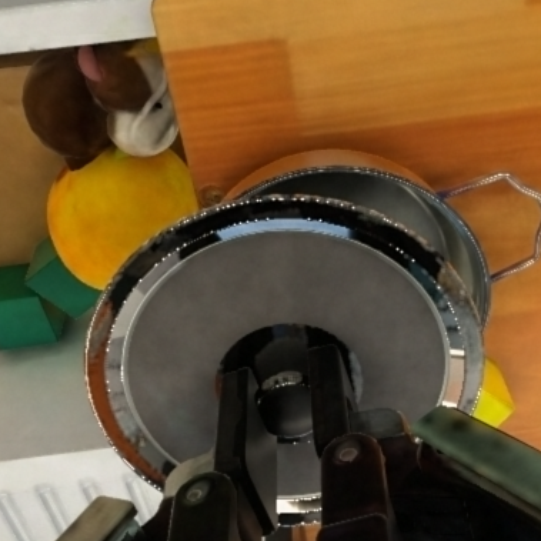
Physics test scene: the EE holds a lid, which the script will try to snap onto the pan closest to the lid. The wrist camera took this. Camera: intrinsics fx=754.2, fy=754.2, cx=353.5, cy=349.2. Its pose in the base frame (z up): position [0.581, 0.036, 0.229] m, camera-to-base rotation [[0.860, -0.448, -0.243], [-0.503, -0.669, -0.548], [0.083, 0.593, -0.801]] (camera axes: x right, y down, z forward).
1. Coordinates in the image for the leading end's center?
(289, 378)

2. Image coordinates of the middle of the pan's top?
(335, 315)

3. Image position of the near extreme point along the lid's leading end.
(271, 192)

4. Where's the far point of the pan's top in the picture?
(341, 432)

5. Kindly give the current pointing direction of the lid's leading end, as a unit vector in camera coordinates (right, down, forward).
[-0.09, -0.54, 0.84]

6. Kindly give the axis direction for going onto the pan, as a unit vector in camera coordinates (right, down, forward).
[-0.08, -0.59, 0.80]

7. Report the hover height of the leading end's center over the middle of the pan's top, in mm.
47.7 mm

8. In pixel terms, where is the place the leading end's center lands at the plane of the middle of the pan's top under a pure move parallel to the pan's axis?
(287, 280)

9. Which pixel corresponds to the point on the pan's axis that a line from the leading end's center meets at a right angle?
(347, 416)

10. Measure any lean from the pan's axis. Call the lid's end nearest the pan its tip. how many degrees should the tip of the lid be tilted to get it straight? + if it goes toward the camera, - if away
+3.9°

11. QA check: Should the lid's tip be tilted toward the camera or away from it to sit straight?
The tip should be tilted 3.9° toward the camera.

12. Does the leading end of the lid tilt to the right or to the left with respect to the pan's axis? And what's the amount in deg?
left, 0.5°

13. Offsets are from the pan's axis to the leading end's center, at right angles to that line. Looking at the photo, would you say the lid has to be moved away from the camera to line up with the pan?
Yes

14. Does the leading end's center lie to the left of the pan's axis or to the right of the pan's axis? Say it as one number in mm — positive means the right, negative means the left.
-14.2

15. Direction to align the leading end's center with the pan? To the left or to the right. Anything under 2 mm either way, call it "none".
right

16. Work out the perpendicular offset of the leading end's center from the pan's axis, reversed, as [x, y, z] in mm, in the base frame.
[5.6, -19.3, 0.0]

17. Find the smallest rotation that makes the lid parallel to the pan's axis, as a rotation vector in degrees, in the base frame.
[3, -2, 0]

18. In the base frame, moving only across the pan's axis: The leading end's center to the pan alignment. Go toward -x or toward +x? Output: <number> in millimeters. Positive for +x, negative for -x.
5.6
